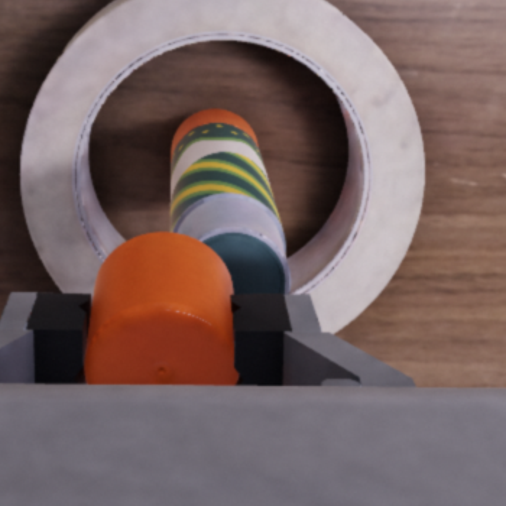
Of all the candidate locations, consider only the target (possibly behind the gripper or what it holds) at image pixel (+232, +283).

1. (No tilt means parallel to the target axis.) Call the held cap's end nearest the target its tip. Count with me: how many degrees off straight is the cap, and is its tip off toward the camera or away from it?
8 degrees, toward the camera.

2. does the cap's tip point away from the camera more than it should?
no

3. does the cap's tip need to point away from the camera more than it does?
yes

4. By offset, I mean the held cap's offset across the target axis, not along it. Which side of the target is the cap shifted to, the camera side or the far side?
The camera side, 6 mm.

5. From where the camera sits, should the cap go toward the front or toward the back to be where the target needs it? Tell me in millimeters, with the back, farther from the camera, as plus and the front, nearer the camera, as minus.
+6 mm

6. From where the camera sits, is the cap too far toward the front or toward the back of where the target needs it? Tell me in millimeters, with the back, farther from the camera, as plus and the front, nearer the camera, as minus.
-6 mm

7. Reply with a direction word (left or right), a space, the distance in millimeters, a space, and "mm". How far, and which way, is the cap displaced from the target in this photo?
left 14 mm
